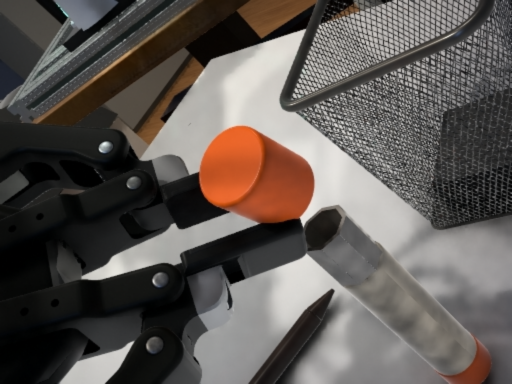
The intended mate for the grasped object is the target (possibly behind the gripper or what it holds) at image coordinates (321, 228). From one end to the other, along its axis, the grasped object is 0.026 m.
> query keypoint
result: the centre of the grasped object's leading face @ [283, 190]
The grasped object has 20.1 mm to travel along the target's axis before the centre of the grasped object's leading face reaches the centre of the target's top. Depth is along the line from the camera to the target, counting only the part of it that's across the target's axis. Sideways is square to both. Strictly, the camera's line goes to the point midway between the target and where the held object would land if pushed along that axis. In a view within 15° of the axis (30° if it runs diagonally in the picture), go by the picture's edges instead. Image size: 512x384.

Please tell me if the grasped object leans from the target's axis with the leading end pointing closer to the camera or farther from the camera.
Farther
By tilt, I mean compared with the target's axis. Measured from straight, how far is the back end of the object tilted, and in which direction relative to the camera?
23°, toward the camera
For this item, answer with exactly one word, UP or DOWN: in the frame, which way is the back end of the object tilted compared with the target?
DOWN
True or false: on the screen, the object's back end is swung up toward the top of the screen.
False
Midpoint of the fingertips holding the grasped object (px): [287, 200]
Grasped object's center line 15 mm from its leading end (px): [254, 176]
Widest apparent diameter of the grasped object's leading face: 77 px
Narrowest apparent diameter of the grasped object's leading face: 60 px
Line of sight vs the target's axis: 56 deg
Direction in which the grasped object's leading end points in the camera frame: [0.60, 0.28, 0.75]
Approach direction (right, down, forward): [0.65, 0.61, 0.46]
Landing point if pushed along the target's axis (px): [321, 228]
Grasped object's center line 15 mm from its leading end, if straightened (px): [251, 160]
